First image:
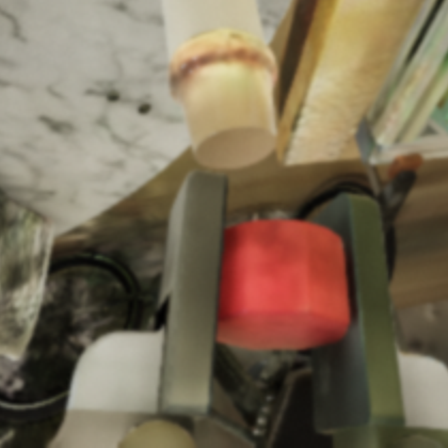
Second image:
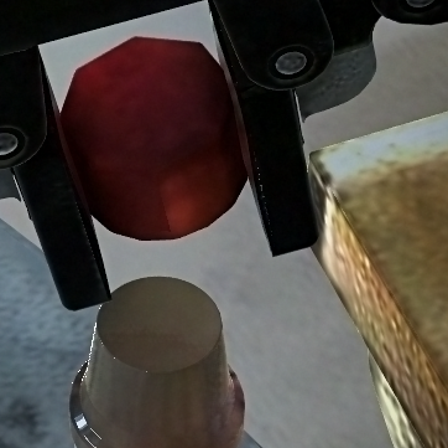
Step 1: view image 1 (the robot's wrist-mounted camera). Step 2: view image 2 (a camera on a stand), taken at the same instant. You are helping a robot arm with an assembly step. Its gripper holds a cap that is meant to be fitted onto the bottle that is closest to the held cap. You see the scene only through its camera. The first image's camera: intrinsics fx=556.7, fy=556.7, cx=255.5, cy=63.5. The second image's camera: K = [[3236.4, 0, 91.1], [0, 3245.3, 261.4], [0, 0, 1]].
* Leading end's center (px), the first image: (275, 247)
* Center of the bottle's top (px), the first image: (236, 149)
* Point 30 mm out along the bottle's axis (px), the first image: (262, 290)
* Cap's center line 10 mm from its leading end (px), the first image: (276, 304)
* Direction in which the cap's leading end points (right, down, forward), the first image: [0.01, -0.77, 0.63]
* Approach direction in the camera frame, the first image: [-0.18, -0.78, 0.60]
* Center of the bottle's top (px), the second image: (159, 323)
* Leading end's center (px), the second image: (163, 170)
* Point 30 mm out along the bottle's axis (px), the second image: (164, 182)
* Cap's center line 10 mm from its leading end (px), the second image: (151, 124)
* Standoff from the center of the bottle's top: 24.7 mm
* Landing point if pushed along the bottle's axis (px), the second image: (159, 285)
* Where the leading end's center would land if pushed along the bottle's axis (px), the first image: (251, 132)
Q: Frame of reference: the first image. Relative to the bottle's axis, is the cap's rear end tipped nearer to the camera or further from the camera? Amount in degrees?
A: 3° nearer
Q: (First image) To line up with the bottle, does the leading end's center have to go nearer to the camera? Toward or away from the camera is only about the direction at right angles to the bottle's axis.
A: No
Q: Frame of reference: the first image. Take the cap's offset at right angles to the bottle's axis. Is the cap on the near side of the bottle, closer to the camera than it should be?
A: Yes
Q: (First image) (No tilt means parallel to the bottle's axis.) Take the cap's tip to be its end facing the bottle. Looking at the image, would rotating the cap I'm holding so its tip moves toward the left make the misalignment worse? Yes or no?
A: No
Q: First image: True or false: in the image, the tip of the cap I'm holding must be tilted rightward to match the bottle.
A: False
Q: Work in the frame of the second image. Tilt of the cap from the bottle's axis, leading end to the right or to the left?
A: Right
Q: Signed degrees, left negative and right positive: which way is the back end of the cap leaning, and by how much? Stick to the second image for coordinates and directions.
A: -11°
